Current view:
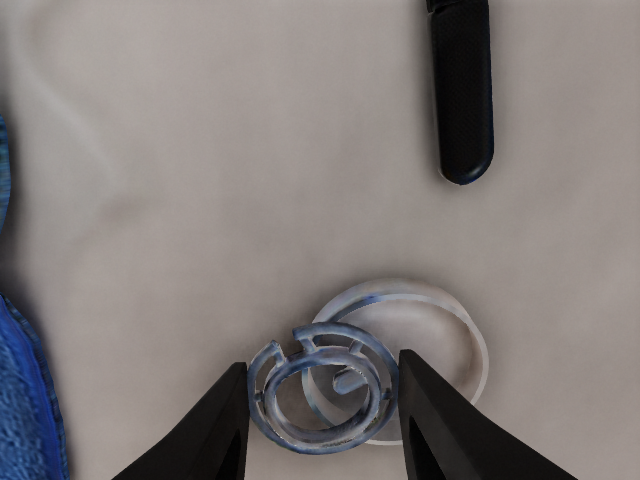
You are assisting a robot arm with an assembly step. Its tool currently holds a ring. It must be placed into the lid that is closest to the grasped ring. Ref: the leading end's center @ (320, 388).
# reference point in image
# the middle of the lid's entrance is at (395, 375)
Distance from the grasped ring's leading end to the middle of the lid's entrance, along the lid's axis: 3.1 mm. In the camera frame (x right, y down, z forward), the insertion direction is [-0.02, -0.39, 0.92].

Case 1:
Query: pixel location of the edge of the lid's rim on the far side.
(401, 440)
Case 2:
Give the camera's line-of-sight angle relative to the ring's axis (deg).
40
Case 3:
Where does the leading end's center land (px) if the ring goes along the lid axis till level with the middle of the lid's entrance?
(319, 379)
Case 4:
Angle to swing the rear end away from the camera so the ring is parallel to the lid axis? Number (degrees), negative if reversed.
1
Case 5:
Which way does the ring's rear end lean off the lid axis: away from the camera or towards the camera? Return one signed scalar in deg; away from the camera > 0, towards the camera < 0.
-1
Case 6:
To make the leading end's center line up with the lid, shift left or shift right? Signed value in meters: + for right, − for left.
0.0191
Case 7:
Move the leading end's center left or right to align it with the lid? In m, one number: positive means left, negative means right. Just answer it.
-0.0191
